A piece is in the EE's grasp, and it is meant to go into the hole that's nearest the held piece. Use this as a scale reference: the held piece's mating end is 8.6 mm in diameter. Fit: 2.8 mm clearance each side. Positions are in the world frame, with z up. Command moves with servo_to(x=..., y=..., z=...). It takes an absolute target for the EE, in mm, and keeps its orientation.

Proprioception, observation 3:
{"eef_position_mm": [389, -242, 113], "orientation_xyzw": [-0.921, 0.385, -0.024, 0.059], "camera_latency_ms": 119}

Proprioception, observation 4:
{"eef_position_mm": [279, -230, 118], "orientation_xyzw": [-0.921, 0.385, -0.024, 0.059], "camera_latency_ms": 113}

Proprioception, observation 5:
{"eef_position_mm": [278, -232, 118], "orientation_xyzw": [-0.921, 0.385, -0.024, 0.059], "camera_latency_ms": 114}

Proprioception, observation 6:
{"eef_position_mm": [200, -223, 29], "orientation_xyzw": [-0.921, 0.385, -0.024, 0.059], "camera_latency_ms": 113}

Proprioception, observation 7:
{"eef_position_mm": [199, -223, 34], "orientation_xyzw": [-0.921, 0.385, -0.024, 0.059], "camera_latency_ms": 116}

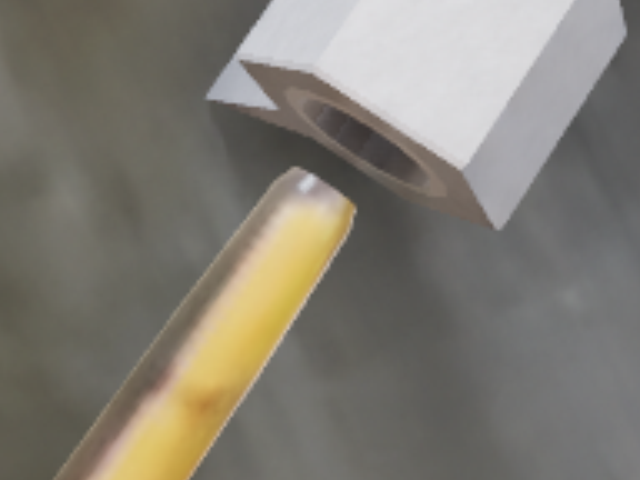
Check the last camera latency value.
116 ms
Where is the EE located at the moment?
[199, -223, 34]
